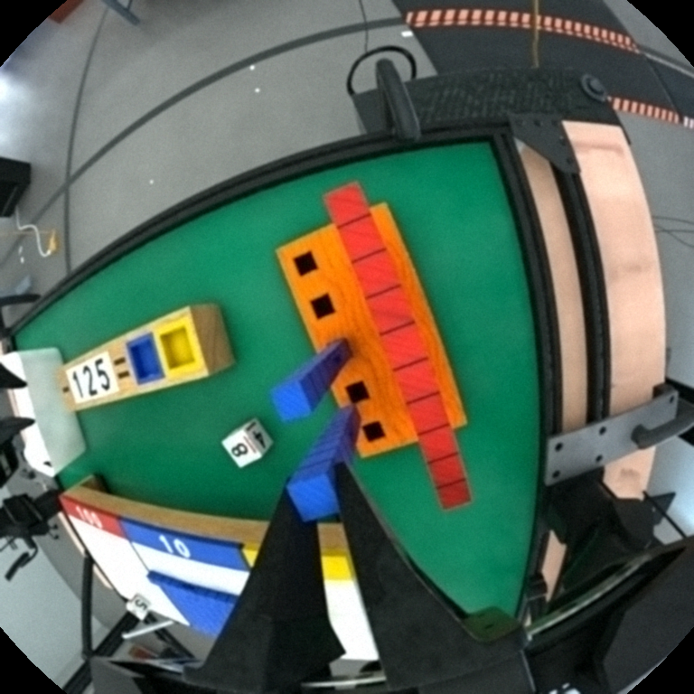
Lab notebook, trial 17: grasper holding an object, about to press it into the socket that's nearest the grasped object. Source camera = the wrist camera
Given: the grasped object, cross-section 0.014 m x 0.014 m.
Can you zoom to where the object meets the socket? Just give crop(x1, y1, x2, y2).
crop(300, 360, 420, 480)
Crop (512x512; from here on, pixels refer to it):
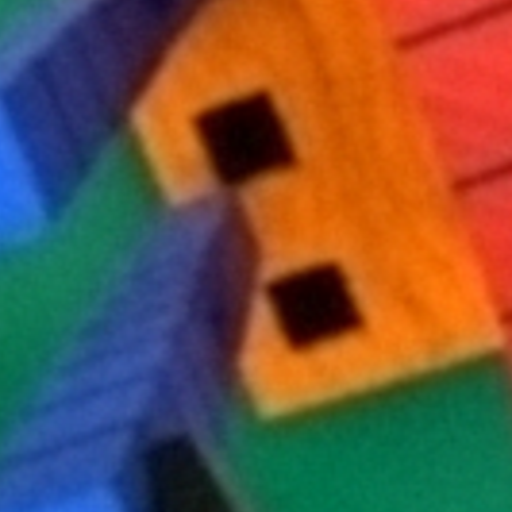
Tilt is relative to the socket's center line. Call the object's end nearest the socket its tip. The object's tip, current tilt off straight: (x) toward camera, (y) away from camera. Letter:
y
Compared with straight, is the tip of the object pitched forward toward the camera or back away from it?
The tip is pitched back away from the camera.
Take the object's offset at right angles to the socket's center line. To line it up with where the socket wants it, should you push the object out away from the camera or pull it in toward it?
Pull in
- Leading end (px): [212, 231]
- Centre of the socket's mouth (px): [245, 140]
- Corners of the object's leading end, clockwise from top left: [161, 209], [234, 180], [264, 253], [190, 281]
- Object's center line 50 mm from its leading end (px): [184, 300]
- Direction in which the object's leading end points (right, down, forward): [0.09, 0.02, 1.00]
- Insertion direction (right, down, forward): [0.15, -0.17, 0.97]
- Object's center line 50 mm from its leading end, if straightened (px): [162, 364]
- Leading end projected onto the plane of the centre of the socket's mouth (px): [224, 199]
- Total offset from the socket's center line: 12 mm
